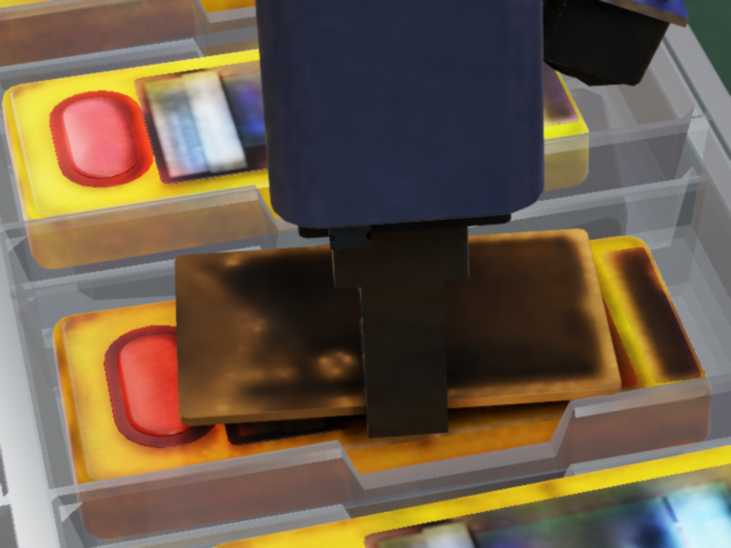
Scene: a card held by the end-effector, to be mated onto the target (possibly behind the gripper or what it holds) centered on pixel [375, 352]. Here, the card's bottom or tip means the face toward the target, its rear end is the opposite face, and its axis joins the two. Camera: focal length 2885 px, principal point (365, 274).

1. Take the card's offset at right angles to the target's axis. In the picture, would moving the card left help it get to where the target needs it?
Yes
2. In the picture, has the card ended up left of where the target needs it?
No
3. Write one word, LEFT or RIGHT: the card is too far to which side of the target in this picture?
RIGHT
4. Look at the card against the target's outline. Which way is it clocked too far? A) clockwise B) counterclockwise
A
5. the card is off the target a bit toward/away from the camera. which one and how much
toward, 3.0 mm
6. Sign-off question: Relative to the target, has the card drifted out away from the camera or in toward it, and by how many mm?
In toward the camera, 3.0 mm
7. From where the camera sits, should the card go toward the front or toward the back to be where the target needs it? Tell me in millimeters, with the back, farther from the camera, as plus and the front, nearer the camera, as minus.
+3.0 mm
